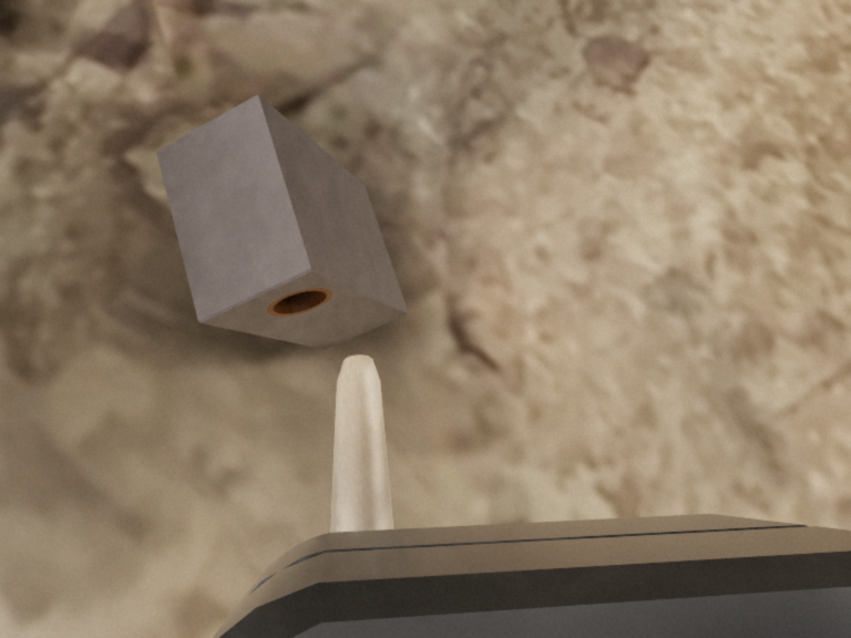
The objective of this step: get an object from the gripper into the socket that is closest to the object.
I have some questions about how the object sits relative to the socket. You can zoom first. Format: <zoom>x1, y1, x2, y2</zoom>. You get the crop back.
<zoom>240, 250, 580, 590</zoom>
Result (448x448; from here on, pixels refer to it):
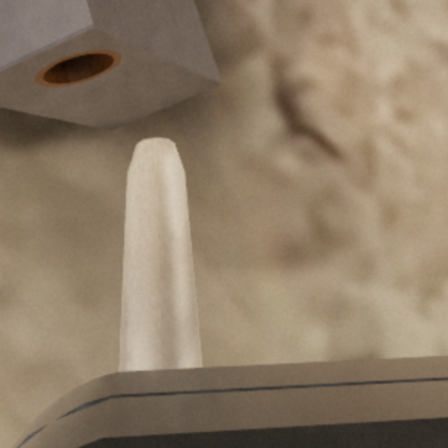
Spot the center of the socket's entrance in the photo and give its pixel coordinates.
(78, 68)
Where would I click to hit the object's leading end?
(155, 140)
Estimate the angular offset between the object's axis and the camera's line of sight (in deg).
77°
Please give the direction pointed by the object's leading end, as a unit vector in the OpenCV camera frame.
[-0.05, -0.96, 0.28]
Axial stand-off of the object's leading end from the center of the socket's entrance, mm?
16 mm
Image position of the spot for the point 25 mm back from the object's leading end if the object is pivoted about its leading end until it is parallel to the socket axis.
(202, 288)
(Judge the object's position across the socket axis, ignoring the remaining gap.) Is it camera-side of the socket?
Yes.
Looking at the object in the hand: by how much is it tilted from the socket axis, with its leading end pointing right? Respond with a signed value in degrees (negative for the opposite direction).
+16
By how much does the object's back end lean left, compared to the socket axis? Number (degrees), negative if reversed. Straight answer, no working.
+16
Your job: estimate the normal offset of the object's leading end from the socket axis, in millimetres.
9 mm
